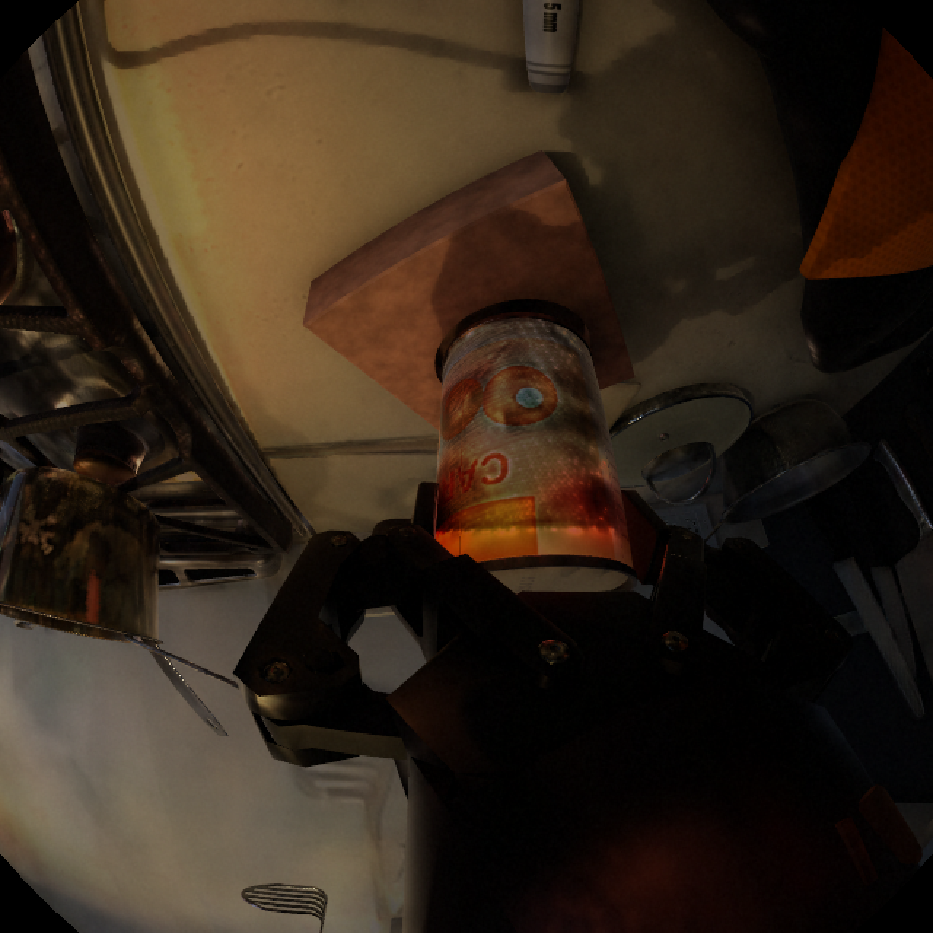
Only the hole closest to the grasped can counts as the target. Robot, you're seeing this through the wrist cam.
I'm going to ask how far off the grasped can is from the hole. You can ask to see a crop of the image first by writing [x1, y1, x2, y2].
[200, 270, 630, 700]
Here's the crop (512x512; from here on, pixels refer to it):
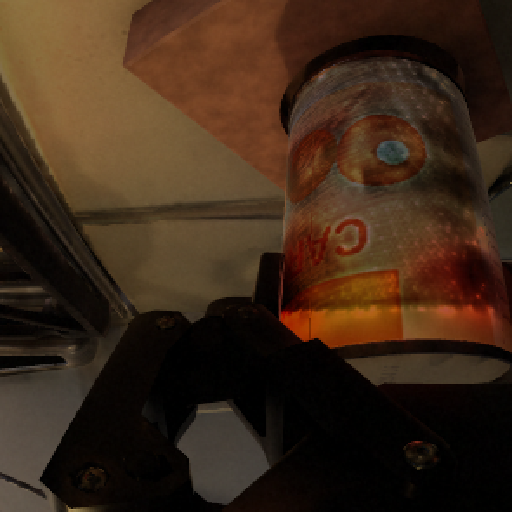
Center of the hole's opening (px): (374, 107)
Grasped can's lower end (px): (379, 121)
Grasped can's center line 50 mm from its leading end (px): (387, 223)
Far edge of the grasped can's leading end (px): (391, 175)
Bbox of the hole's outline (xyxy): [280, 35, 465, 162]
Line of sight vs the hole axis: 50°
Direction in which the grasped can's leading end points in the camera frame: [0.01, -0.85, 0.52]
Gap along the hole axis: 8.1 mm
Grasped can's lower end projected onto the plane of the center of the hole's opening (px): (375, 106)
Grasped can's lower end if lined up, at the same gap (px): (378, 121)
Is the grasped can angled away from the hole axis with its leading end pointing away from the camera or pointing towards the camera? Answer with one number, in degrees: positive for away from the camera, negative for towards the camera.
6
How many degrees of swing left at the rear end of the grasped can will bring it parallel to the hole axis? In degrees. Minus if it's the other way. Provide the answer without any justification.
-7
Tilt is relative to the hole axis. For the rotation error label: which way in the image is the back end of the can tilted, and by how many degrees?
Left, 7°
